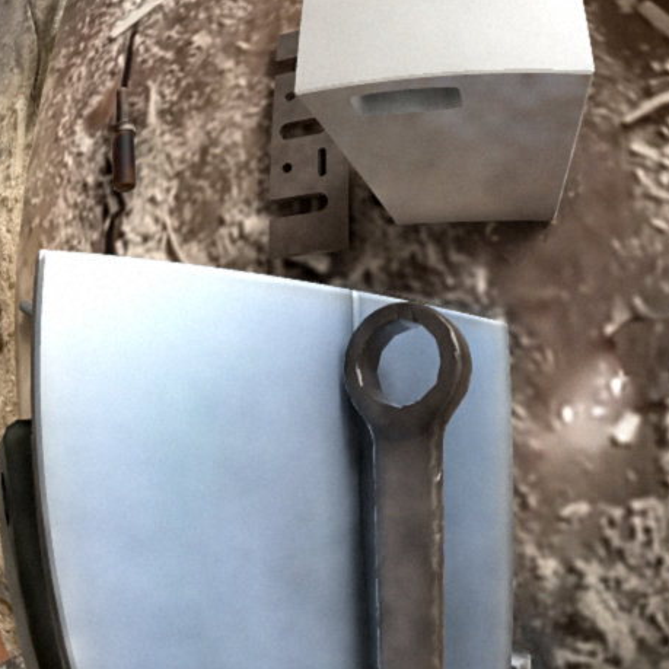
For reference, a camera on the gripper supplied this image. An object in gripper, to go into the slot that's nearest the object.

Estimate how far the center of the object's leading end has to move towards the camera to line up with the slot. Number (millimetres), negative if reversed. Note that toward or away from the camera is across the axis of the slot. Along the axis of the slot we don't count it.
-8.2
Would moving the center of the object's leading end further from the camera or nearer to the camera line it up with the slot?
Further
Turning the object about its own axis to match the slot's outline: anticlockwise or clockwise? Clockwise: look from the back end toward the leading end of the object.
Clockwise
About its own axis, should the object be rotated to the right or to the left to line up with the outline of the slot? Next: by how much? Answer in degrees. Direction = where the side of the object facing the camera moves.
Right, 11.5 deg
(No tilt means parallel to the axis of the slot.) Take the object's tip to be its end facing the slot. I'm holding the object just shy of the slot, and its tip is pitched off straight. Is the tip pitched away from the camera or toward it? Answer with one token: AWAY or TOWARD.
AWAY
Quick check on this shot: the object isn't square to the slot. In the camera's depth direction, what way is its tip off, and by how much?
Away from the camera, 6.9°
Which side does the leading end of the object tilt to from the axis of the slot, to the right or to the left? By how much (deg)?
Right, 0.8 deg
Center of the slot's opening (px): (406, 101)
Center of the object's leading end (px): (407, 305)
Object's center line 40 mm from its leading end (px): (405, 613)
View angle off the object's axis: 74.8 deg
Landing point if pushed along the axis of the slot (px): (406, 74)
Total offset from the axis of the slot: 8.2 mm
